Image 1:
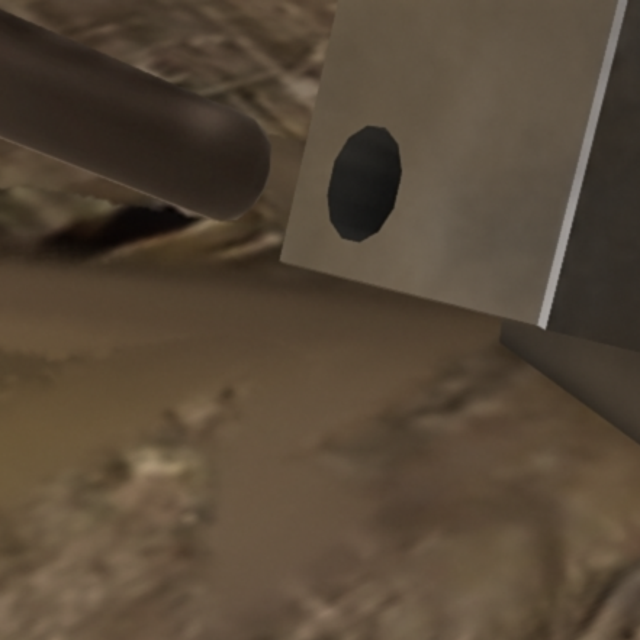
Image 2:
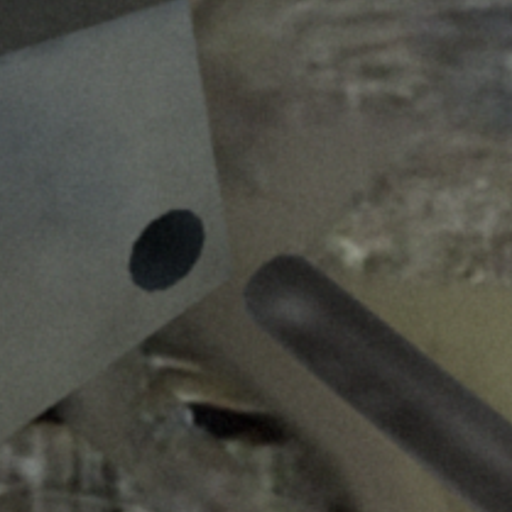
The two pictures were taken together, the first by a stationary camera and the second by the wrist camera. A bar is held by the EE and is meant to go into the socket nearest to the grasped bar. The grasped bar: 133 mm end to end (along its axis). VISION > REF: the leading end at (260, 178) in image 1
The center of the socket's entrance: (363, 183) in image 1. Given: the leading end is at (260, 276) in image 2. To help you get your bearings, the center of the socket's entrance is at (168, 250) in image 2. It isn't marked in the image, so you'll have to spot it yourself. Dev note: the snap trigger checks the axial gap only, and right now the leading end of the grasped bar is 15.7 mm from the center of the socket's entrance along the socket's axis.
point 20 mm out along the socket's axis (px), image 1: (227, 143)
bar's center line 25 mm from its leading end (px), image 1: (54, 100)
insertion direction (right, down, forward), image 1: [0.71, 0.07, 0.70]
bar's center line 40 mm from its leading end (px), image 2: (473, 444)
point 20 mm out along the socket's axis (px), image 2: (270, 305)
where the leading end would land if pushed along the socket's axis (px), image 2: (181, 234)
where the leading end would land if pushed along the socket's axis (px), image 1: (365, 208)
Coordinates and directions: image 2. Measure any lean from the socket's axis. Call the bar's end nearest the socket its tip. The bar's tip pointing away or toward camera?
toward
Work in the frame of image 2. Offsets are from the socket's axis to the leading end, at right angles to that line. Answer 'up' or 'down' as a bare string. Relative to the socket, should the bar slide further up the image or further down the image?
down
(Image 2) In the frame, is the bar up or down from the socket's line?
It's up from the line in the frame.
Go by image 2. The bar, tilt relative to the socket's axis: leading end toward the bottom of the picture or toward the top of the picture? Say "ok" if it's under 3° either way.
up
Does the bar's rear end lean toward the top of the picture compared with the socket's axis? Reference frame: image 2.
no
